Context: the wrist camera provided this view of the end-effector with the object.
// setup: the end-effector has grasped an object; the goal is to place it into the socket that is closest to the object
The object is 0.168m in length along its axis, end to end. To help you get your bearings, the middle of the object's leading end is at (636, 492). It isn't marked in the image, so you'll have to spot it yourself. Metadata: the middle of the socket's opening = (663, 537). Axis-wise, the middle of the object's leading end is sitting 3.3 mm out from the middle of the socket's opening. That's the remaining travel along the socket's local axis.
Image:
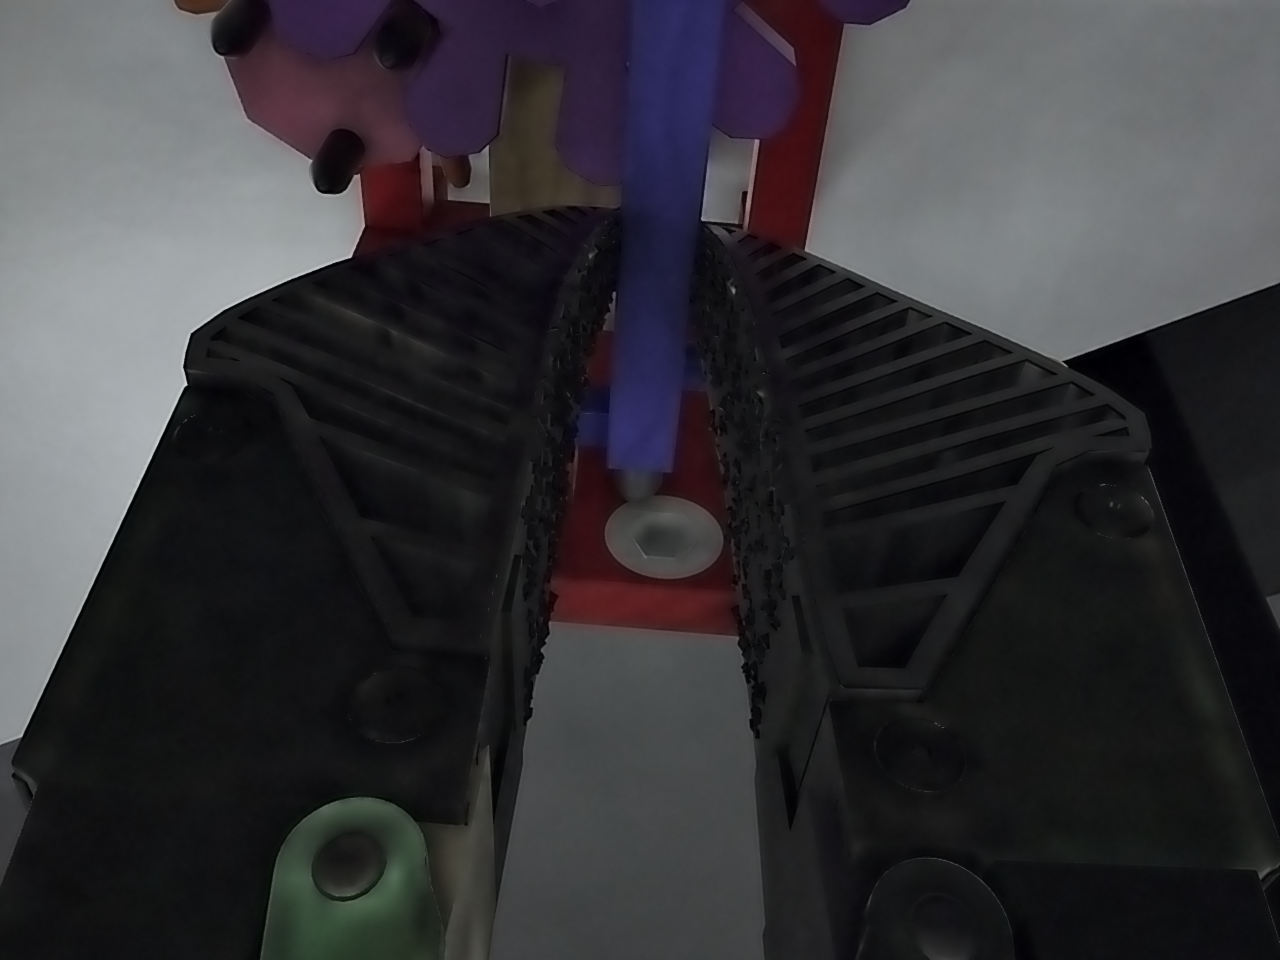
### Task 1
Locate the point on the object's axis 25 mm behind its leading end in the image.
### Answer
(649, 342)
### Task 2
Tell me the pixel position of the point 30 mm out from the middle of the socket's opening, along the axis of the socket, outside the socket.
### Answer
(684, 342)
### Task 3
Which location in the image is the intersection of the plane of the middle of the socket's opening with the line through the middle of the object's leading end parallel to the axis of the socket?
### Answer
(635, 511)
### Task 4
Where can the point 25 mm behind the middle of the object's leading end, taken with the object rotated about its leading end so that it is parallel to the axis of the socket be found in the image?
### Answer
(650, 330)
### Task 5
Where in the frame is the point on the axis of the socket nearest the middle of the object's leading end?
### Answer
(665, 518)
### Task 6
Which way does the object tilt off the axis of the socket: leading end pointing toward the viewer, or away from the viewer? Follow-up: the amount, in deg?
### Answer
5° away
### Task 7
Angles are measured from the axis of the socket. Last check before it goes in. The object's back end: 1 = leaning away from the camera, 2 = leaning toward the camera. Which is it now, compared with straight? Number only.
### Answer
2
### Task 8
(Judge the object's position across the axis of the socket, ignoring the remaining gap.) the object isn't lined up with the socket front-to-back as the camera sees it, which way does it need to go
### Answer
forward, toward the camera
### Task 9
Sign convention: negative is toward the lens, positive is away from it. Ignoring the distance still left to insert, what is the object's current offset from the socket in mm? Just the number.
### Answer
4
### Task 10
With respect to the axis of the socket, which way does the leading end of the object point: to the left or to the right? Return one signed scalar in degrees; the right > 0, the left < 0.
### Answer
0
